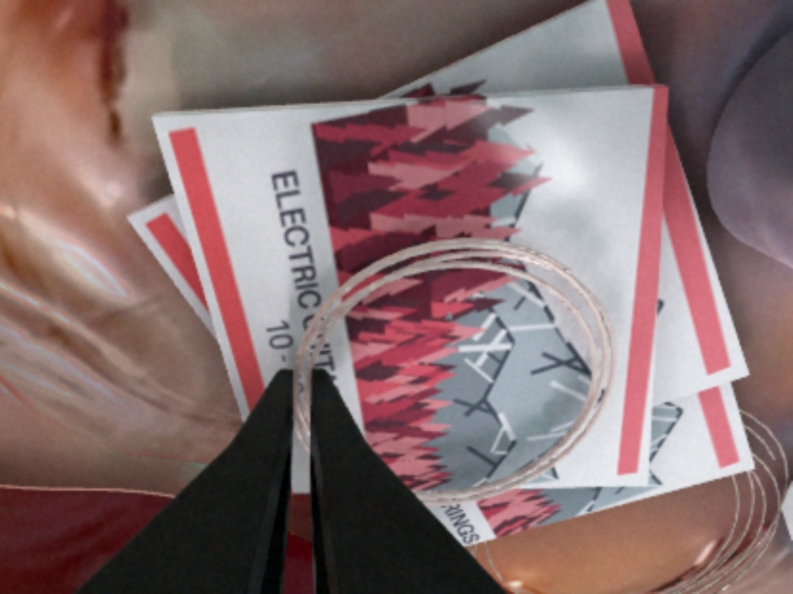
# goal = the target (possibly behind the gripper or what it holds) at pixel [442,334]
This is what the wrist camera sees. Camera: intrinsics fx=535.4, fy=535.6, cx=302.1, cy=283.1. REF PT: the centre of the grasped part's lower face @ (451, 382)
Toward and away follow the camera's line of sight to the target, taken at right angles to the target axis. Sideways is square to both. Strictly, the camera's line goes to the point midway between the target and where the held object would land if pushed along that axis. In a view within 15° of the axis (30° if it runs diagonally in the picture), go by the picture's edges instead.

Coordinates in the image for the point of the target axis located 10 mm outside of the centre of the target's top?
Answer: (454, 360)
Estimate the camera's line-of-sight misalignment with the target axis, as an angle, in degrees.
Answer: 35 degrees
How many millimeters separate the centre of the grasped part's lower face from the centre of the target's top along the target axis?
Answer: 5.6 mm
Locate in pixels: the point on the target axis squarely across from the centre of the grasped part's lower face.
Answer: (448, 348)
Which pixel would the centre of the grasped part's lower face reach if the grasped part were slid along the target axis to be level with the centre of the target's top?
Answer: (445, 368)
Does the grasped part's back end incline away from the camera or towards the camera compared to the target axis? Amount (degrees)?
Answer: Towards, 1 degree
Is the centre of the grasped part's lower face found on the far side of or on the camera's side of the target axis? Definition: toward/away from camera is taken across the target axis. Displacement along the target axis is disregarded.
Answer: Far side
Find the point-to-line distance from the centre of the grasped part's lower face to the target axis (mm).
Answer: 9.1 mm
